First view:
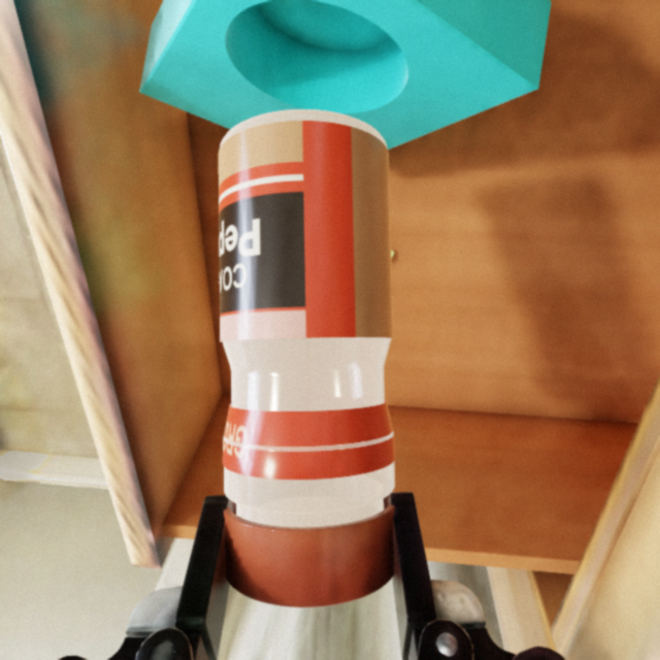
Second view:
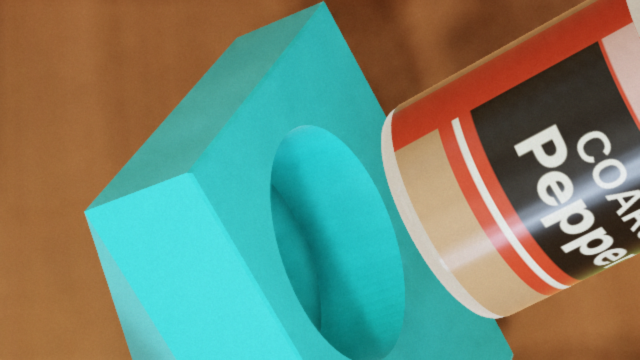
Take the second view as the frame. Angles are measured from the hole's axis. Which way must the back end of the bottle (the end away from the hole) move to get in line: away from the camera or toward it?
Toward it
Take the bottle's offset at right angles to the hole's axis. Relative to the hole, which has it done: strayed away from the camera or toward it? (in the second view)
away
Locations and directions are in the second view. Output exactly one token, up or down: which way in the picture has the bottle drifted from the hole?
down
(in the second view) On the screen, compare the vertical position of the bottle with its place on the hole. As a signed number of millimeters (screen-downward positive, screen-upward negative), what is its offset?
+1.5 mm
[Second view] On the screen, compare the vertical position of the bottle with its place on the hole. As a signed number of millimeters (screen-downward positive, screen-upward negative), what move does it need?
-1.5 mm
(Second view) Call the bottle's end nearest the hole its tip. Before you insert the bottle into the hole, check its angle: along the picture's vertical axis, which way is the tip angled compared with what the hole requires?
Down
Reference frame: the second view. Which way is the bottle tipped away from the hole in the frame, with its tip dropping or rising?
dropping
